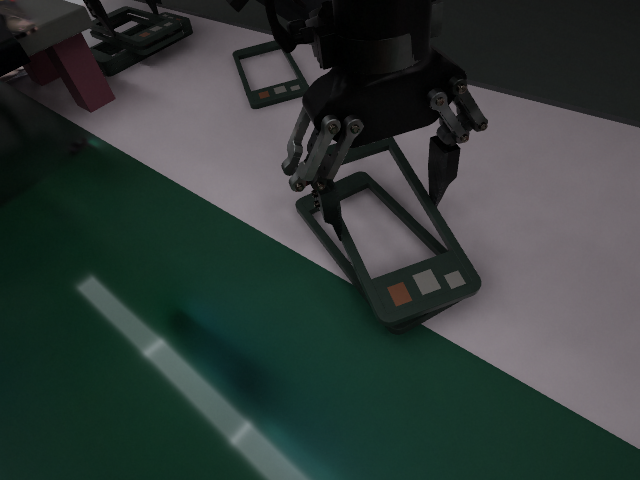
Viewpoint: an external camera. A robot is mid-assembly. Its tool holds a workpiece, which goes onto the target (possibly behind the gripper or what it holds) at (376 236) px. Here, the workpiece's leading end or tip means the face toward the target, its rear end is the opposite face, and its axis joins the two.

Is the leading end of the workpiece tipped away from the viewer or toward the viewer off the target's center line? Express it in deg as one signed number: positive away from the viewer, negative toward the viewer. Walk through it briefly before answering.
If it were straight, the workpiece would be seen about 45° from end-on
It's seen about 34° from end-on
Its rear end leans 45 - 34 = 11° toward the viewer, so its leading end points away from the viewer
Answer: 11
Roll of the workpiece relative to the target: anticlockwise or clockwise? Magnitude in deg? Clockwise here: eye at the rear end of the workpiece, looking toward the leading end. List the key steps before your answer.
Across its leading end, its midline runs from x=337, y=233 to x=429, y=202
Matched to the target, that would run from x=341, y=240 to x=425, y=196
So it's rolled about 10° clockwise
Answer: 10° clockwise
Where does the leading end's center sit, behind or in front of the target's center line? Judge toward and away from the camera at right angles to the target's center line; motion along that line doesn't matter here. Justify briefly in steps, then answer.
Leading end at x=384, y=217, target at x=376, y=236
Gap along the axis ≈ 25.5 mm
Pushed straight on, it lands at x=385, y=239
Its miss has a component of 3.4 px toward the viewer
Scale that way ≈ 0.9 px/mm
Offset = 3.4 / 0.9 = 3.8 mm
Answer: In front
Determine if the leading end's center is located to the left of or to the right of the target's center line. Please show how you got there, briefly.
Leading end at x=384, y=217, target at x=376, y=236
Gap along the axis ≈ 25.5 mm
Pushed straight on, it lands at x=385, y=239
Its miss has a component of 9.0 px to the right
Scale that way ≈ 1.23 px/mm
Offset = 9.0 / 1.23 = 7.3 mm
Answer: Right
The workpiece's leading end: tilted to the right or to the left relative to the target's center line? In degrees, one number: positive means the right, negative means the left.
-4
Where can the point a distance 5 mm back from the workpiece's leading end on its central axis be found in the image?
x=384, y=214
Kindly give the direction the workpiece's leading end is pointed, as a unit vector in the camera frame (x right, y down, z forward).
[0.08, 0.52, 0.85]
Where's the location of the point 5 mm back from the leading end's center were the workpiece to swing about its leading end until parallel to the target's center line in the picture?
x=384, y=213
